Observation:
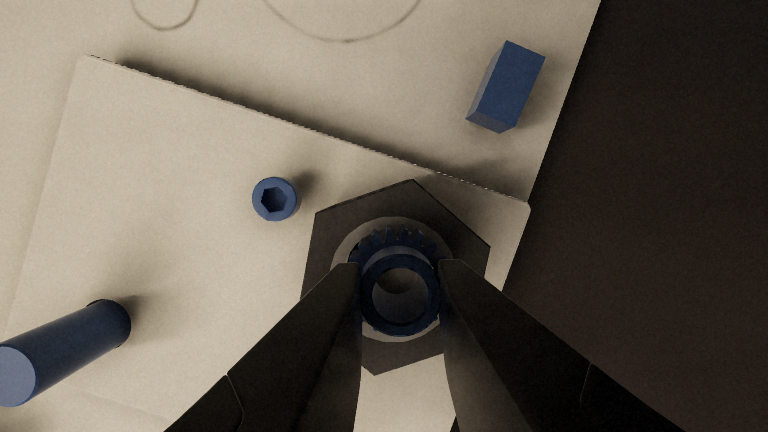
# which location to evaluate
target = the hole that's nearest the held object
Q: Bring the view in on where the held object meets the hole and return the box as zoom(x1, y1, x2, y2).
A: zoom(290, 160, 510, 380)
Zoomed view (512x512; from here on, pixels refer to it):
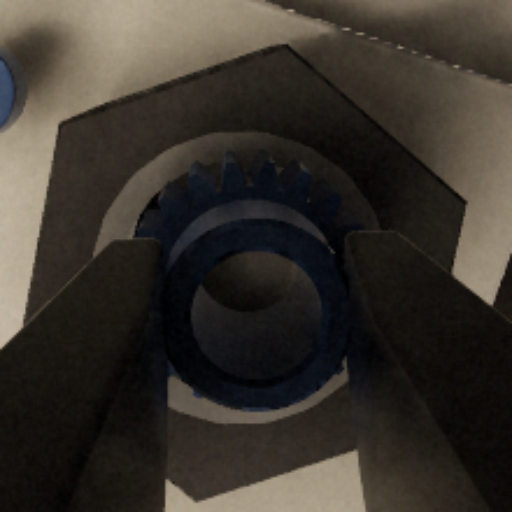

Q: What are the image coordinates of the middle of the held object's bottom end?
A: (247, 261)

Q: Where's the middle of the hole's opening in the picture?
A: (240, 279)

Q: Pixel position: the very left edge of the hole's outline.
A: (120, 279)

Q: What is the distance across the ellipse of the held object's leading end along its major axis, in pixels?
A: 226

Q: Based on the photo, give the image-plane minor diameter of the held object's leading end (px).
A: 220

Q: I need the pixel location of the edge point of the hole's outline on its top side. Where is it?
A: (240, 159)

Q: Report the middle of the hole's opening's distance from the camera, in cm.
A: 9.9 cm

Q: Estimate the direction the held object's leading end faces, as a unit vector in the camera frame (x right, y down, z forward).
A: [-0.01, -0.08, 1.00]

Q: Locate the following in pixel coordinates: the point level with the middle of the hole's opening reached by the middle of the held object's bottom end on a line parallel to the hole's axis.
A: (247, 257)

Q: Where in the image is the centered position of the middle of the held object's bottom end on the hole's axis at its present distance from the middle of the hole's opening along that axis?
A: (240, 283)

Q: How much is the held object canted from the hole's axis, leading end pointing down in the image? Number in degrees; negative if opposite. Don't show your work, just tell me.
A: 0

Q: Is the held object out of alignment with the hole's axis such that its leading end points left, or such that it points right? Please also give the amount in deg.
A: 1° left

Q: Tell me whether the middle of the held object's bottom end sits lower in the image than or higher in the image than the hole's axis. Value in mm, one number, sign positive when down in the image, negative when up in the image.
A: -2.3

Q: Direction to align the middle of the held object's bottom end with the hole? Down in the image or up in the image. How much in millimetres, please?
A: 2.3 mm down
